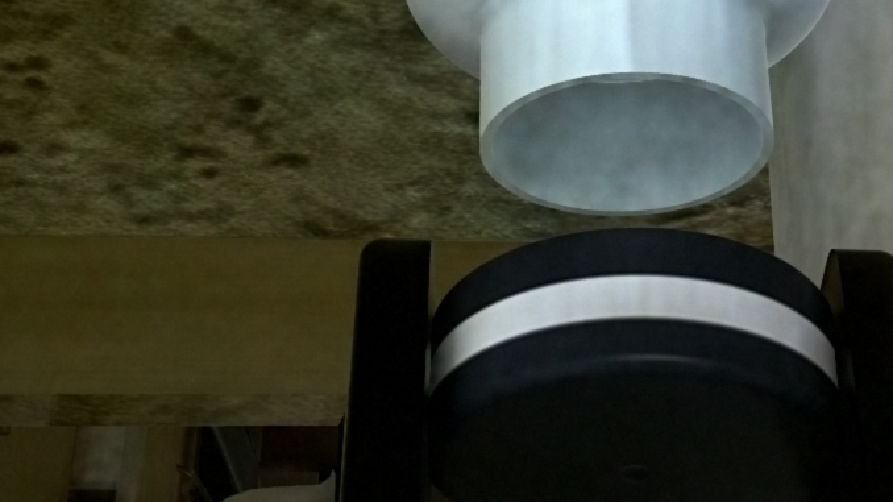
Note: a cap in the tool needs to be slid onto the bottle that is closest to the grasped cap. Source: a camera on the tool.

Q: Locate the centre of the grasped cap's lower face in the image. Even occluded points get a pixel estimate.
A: (632, 338)
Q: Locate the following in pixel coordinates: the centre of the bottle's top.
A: (627, 149)
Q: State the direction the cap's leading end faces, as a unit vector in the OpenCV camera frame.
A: [0.00, -0.79, 0.61]
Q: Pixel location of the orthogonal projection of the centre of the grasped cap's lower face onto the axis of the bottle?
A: (635, 350)
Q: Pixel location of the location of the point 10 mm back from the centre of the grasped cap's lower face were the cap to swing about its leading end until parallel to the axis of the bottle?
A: (636, 435)
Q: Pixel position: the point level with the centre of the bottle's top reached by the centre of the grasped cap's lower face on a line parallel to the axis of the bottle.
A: (624, 134)
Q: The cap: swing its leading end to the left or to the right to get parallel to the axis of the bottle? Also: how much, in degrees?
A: 1° left
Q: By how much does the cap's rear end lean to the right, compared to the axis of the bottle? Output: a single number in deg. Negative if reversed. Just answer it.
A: -1
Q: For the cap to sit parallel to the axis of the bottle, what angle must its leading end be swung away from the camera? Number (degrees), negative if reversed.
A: -8
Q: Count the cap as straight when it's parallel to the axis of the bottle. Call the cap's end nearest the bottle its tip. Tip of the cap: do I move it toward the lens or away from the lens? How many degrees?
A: Toward the lens, 8°
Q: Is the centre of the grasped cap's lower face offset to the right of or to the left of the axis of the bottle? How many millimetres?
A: 0 mm
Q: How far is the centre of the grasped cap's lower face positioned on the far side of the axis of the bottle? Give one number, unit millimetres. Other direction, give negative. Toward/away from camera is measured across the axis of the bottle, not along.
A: -3
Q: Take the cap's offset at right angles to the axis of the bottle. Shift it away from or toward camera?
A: Away
